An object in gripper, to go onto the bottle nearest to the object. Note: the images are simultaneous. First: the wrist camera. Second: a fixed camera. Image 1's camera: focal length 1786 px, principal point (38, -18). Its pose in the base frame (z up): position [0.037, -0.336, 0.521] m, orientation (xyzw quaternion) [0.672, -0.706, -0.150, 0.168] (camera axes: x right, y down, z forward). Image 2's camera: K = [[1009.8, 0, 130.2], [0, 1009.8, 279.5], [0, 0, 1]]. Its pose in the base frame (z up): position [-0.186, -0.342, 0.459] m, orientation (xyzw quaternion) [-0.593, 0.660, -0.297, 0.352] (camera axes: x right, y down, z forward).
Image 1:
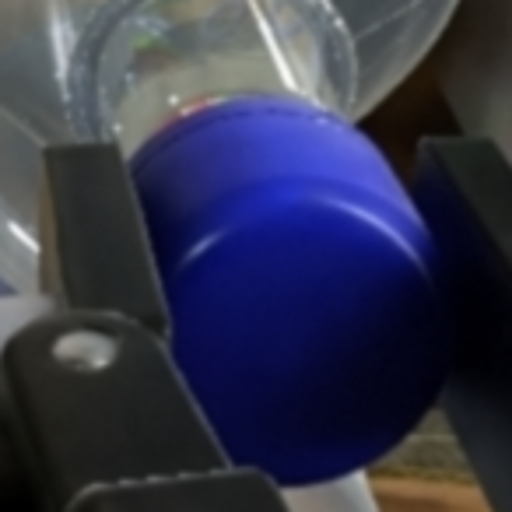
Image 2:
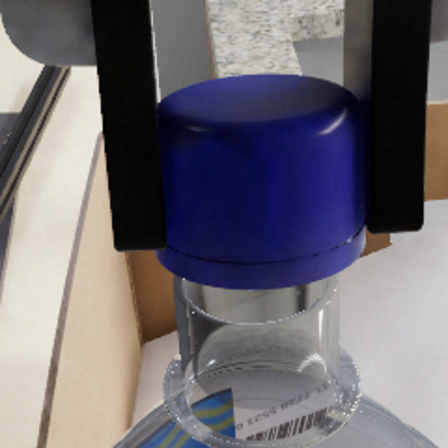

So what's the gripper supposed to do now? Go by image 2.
Tilt the object's rear end 9 degrees nearer to the camera, pivoting on its leading end. Move the object 2 mm further from the camera. Then guide it straight on.
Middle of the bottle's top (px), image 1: (235, 188)
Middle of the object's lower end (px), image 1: (251, 242)
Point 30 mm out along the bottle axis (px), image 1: (282, 377)
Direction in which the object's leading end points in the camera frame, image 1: [-0.06, -0.29, 0.96]
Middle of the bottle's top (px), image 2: (255, 278)
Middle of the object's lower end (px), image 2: (258, 244)
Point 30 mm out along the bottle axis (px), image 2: (245, 98)
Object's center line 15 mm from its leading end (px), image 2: (255, 147)
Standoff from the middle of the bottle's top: 7 mm
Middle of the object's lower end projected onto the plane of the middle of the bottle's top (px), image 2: (260, 284)
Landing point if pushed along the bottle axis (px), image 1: (240, 201)
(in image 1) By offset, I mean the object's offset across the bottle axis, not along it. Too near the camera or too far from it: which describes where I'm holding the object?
Too far from it.
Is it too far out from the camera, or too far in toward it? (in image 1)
Too far out from the camera, 2 mm.
